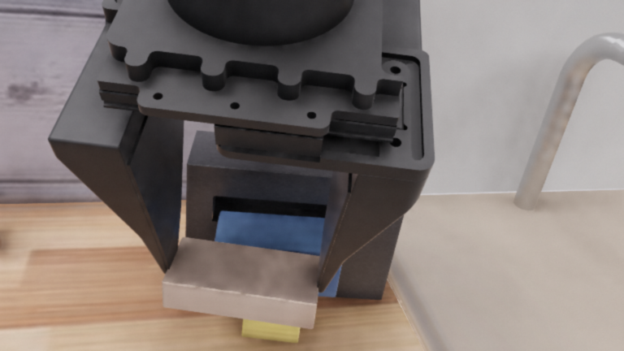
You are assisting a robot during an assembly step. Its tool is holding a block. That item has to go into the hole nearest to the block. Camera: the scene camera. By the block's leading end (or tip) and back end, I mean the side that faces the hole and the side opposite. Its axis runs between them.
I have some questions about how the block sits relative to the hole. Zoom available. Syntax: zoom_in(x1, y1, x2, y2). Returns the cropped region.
zoom_in(60, 31, 380, 351)
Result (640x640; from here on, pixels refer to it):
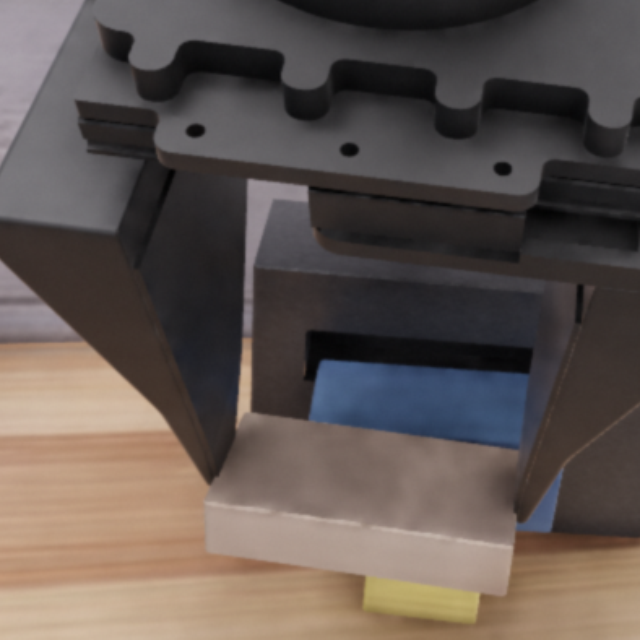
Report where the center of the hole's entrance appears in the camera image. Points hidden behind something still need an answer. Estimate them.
(429, 365)
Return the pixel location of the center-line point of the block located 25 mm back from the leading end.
(359, 538)
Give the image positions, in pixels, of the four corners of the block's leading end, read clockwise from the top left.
(244, 408), (524, 448), (516, 498), (244, 459)
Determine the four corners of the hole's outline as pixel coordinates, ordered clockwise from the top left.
(306, 329), (556, 350), (546, 400), (303, 380)
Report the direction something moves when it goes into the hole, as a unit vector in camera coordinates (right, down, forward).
[-0.05, -0.51, 0.86]
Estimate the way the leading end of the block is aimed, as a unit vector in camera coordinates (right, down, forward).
[0.08, -0.52, 0.85]
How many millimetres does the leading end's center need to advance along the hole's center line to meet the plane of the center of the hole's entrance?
38 mm
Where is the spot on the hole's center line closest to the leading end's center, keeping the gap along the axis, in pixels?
(428, 467)
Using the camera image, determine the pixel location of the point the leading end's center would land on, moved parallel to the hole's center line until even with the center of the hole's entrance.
(389, 353)
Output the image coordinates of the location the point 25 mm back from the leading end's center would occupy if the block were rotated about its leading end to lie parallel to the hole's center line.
(376, 537)
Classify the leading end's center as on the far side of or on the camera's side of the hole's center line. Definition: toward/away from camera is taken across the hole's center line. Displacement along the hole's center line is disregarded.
Camera's side
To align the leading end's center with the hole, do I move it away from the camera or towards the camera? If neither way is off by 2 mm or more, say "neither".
Away
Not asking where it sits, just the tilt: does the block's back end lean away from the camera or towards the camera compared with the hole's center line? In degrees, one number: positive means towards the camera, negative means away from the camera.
-1
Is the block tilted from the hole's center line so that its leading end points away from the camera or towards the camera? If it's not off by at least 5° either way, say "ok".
ok
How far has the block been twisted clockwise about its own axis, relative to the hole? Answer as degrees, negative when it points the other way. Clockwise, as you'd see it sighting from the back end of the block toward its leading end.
-1
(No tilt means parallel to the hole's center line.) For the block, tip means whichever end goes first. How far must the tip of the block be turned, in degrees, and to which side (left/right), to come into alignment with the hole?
7 degrees, left
